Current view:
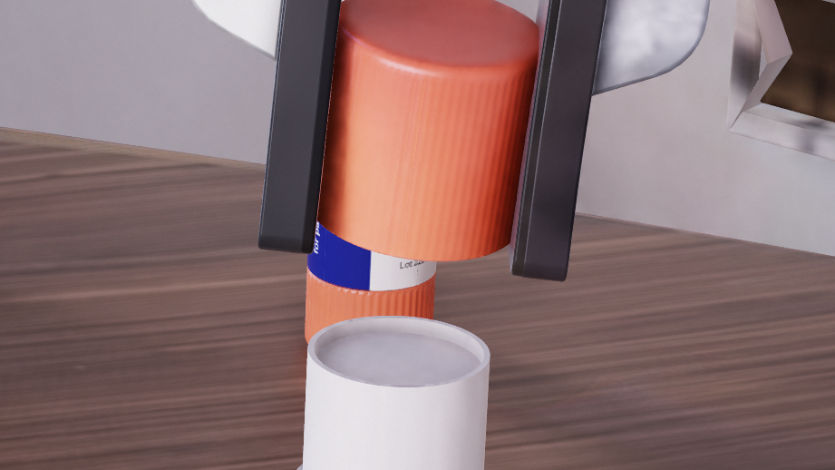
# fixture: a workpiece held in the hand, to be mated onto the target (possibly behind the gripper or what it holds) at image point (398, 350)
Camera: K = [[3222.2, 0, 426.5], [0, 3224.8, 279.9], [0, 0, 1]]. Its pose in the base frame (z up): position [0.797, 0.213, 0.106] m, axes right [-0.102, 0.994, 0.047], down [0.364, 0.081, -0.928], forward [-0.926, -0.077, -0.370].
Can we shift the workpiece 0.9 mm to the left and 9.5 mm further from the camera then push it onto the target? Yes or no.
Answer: No. Swing the workpiece's upper end 5° to the left and 5° further from the camera, pivoting on its leading end. Then make that move, and slide it straight on.
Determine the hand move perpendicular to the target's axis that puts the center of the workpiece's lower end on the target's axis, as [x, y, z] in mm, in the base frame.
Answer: [-9.4, -1.8, 0.0]
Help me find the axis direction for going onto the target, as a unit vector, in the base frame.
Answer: [0.00, 0.00, -1.00]
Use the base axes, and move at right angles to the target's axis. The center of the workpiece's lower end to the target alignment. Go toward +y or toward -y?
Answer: -y
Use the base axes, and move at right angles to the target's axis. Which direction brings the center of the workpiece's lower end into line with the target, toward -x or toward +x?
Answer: -x
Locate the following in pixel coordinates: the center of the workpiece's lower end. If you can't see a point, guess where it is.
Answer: (412,212)
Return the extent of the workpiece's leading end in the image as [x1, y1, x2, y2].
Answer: [306, 164, 519, 262]
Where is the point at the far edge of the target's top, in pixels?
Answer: (400,315)
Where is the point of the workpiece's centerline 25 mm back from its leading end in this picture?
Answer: (440,28)
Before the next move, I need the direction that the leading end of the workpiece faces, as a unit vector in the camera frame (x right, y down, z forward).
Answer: [-0.14, 0.88, 0.45]
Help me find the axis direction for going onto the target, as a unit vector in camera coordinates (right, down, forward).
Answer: [-0.05, 0.93, 0.37]
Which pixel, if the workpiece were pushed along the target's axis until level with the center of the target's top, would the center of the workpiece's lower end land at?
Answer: (404,380)
